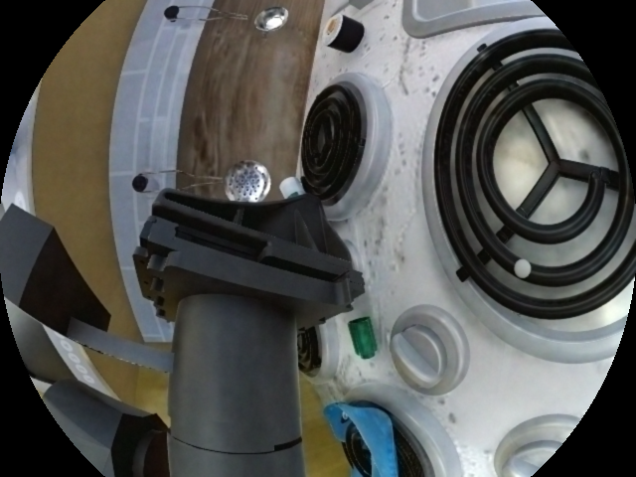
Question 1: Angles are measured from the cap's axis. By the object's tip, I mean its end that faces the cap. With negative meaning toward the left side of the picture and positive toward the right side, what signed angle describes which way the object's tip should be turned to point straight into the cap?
-12°
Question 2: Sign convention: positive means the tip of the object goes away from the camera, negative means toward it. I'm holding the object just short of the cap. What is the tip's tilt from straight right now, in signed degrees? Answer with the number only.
-8
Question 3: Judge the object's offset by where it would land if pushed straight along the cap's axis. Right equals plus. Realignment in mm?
3.4 mm
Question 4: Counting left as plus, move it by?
-3.4 mm
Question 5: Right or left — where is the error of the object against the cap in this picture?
Left
